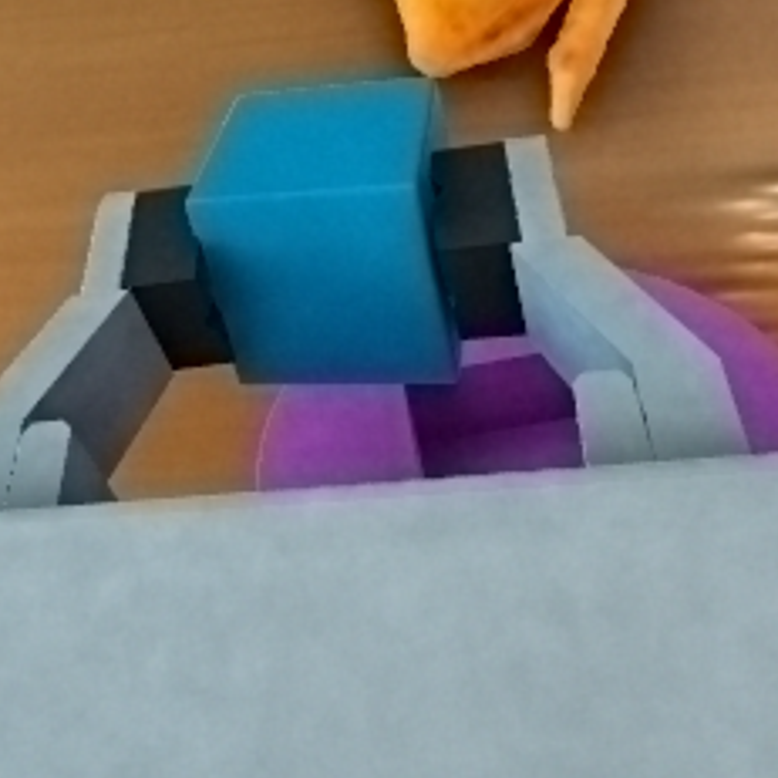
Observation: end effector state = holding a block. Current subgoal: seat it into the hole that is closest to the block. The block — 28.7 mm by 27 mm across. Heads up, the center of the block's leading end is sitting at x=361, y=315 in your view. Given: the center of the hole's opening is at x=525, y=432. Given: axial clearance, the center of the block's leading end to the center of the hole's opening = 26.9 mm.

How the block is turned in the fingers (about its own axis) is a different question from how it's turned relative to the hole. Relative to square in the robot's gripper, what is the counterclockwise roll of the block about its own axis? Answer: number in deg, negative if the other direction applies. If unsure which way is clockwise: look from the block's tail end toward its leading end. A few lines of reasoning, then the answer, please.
Across its leading end, its midline runs from x=261, y=318 to x=467, y=312
Square in the fingers, that would run from x=259, y=326 to x=467, y=304
So it's rolled about 7° clockwise
=> -7
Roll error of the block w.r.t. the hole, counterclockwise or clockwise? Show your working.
Across its leading end, its midline runs from x=261, y=318 to x=467, y=312
Matched to the hole, that would run from x=258, y=334 to x=465, y=296
So it's rolled about 13° clockwise
=> Clockwise
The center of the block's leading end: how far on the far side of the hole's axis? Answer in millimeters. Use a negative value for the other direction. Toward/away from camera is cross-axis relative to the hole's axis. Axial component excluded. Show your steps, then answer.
Leading end at x=361, y=315, hole at x=525, y=432
Gap along the axis ≈ 26.9 mm
Pushed straight in, it lands at x=398, y=465
Its miss has a component of 10.8 px toward the camera
Scale that way ≈ 5.45 px/mm
Offset = 10.8 / 5.45 = 2.0 mm
=> -2.0
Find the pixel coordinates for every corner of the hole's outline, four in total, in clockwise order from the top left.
x=401, y=377, x=607, y=340, x=677, y=501, x=429, y=540
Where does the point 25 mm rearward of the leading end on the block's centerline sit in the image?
x=321, y=158
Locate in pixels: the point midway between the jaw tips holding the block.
x=327, y=188
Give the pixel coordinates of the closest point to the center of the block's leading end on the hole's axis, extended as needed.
x=495, y=281
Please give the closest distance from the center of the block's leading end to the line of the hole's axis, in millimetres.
18.9 mm
